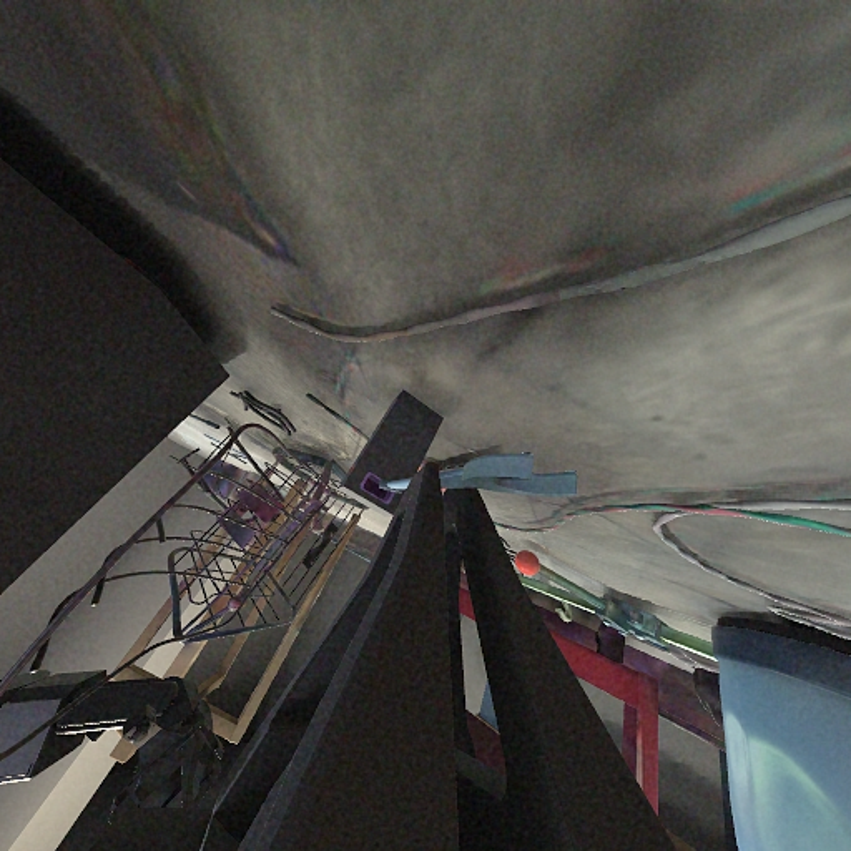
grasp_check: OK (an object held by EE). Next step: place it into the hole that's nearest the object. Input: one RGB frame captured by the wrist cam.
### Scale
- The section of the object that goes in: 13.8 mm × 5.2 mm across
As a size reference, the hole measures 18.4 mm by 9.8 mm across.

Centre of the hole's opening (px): [378, 488]
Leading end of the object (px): [388, 486]
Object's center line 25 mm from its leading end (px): [399, 485]
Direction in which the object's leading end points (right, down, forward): [-0.34, 0.23, 0.91]
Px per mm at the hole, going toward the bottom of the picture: 1.6
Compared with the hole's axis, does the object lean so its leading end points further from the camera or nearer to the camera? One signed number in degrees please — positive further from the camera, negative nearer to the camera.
6
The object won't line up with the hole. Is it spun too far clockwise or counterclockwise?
It's spun 16° too far counterclockwise.
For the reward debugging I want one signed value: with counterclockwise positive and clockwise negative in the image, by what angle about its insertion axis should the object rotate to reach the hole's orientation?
-16°
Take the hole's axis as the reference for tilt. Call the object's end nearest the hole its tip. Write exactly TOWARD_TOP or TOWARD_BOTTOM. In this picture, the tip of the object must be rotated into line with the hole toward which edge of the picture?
TOWARD_BOTTOM
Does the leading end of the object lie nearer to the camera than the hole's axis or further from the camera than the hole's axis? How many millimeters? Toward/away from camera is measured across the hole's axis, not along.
1.9 mm further
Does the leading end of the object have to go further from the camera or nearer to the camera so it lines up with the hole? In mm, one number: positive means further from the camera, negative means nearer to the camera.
-1.9
